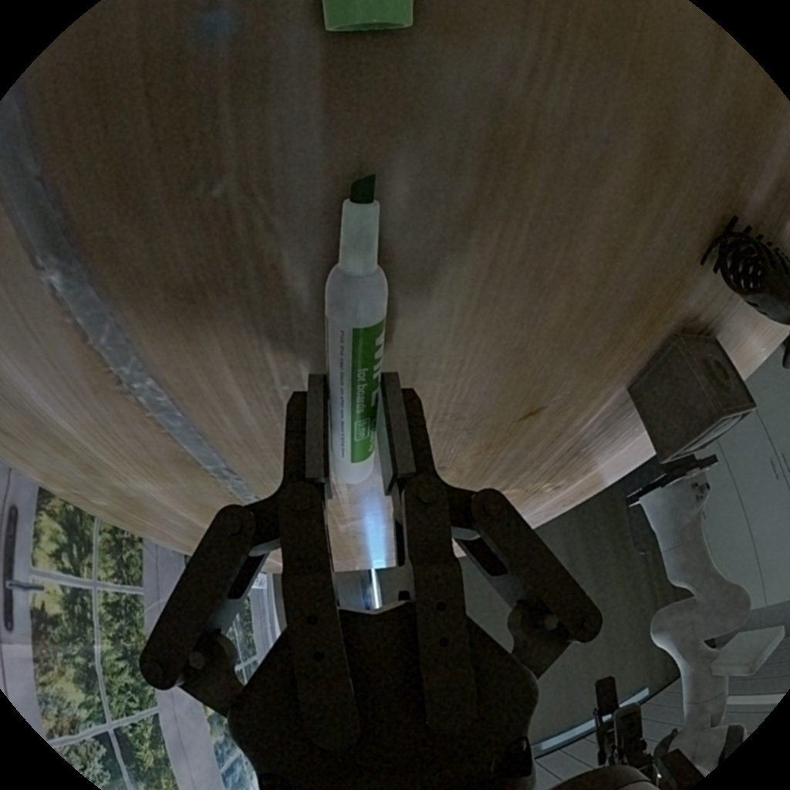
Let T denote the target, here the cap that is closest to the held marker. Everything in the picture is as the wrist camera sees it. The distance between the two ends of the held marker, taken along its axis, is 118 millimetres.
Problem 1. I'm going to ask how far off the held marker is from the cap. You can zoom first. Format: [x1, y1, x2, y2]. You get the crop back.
[200, 0, 580, 380]
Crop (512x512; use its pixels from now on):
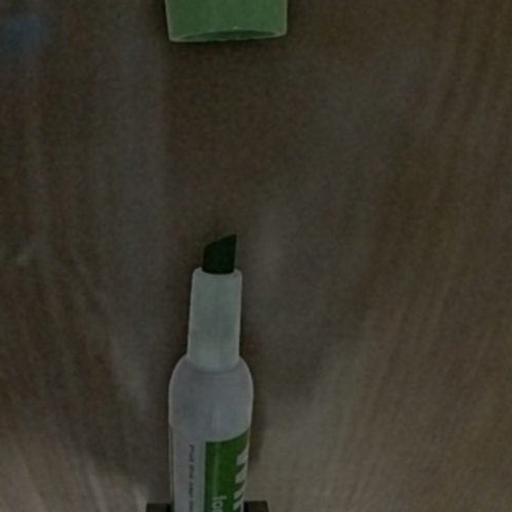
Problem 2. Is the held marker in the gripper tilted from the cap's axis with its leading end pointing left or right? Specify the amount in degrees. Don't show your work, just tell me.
Right, 8°
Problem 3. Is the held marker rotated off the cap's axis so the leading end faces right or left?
Right
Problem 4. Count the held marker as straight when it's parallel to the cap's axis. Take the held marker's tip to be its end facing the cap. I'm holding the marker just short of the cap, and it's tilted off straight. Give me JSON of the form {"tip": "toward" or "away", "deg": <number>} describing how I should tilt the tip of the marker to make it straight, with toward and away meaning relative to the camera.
{"tip": "toward", "deg": 8}
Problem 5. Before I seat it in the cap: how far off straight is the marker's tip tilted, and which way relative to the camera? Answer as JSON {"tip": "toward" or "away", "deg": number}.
{"tip": "away", "deg": 8}
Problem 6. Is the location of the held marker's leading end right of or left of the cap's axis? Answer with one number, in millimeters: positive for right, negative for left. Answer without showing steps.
-2
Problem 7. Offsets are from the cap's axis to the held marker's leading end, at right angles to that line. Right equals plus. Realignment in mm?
2 mm
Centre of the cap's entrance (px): (227, 35)
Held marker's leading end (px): (226, 233)
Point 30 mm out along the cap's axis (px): (236, 214)
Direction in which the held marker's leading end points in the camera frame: [0.10, -0.67, -0.74]
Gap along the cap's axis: 33 mm
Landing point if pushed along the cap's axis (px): (214, 34)
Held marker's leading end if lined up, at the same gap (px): (237, 229)
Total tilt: 11°
